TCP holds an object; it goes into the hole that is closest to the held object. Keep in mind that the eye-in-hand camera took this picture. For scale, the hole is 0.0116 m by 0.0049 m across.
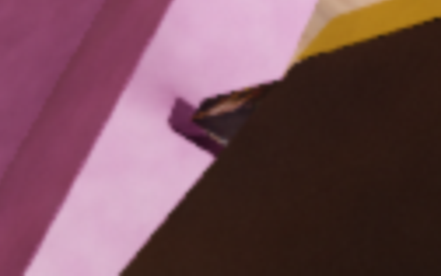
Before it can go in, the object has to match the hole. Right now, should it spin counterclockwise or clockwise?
counterclockwise
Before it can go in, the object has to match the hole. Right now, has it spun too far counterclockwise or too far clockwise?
clockwise
